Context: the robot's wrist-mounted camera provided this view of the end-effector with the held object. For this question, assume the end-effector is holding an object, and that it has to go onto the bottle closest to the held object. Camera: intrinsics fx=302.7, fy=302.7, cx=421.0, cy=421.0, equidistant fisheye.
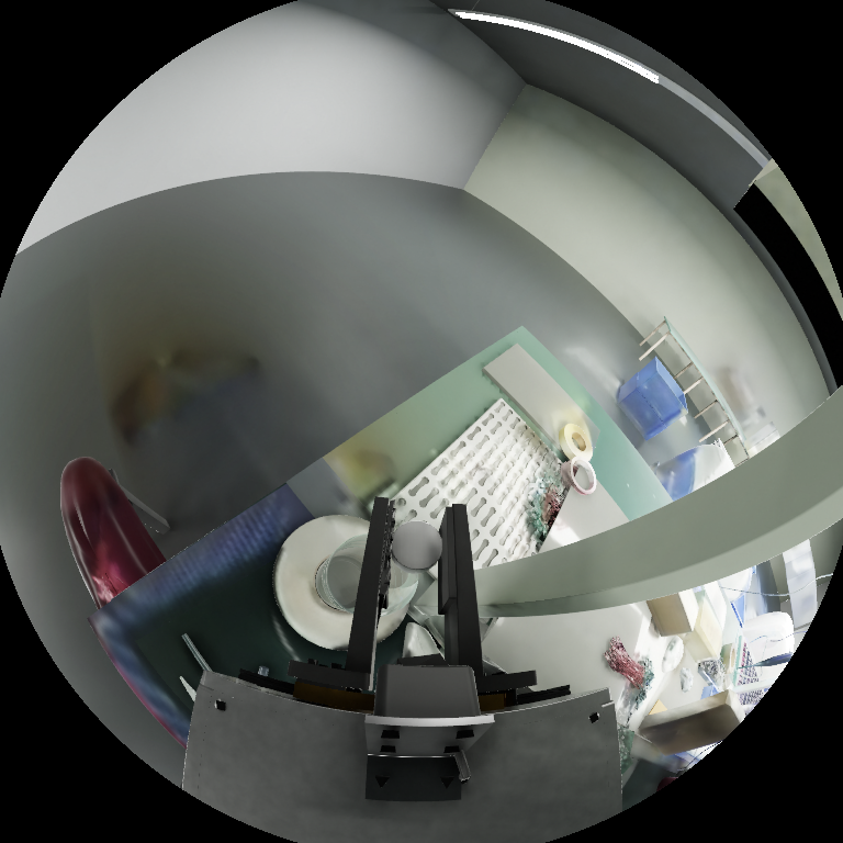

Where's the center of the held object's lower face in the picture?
(414,550)
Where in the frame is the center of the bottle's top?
(402,567)
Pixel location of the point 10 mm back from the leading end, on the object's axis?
(416,546)
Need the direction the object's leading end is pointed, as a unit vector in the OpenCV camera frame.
[-0.11, 0.60, 0.79]
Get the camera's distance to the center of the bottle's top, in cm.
16.3 cm
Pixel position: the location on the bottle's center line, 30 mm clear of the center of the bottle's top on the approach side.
(425,560)
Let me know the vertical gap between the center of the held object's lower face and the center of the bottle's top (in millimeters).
7
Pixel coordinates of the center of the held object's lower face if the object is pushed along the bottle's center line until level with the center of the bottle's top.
(409,552)
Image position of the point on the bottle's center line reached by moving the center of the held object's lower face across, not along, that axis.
(407,566)
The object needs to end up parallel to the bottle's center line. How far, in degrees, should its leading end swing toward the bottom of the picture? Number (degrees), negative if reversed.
-9
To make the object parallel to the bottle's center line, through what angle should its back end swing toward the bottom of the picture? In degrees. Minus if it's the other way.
9
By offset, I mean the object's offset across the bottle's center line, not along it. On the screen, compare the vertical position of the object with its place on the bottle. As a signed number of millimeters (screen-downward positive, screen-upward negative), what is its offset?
-6 mm
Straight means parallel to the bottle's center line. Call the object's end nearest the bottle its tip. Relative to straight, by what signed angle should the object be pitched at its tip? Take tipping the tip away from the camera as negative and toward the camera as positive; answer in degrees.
+14°
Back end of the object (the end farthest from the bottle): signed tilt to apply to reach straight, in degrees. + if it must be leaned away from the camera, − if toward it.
14°
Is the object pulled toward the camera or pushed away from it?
pushed
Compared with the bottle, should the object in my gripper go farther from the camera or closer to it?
It should go closer to the camera.
